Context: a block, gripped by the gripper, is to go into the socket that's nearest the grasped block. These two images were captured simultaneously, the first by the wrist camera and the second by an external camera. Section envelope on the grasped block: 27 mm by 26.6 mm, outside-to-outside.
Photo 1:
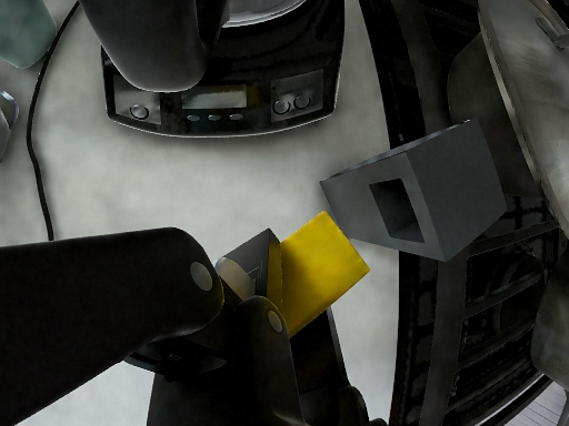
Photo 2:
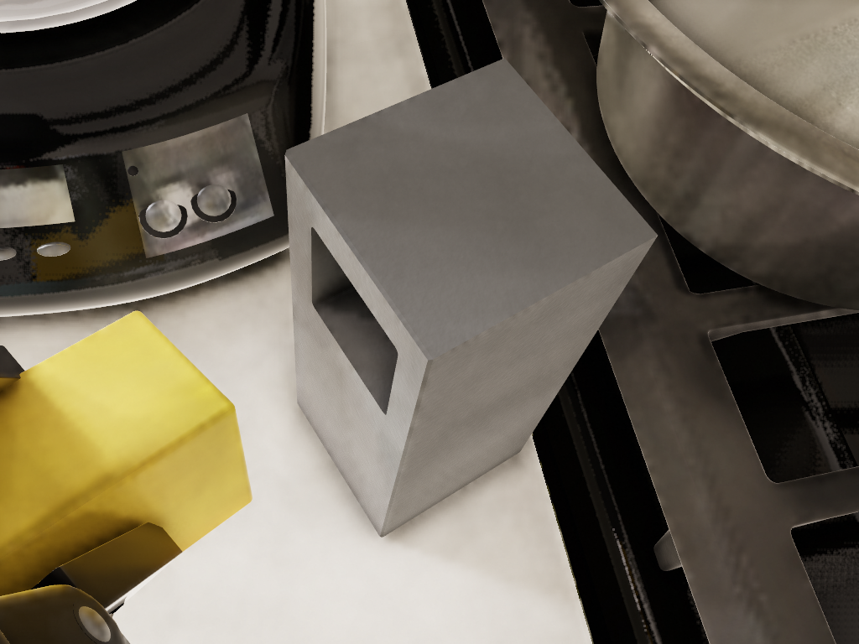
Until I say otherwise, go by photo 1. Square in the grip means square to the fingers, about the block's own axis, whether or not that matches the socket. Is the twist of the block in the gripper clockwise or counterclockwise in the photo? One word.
counterclockwise

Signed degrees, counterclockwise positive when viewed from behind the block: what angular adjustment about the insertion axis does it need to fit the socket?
-14

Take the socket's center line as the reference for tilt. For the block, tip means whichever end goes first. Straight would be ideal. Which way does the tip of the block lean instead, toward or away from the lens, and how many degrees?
Away from the lens, 5°

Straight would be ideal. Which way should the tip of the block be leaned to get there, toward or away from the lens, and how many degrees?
Toward the lens, 5°

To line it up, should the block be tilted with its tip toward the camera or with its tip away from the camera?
Tilt it 5° with its tip toward the camera.

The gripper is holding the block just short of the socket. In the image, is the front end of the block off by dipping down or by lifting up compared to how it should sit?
up
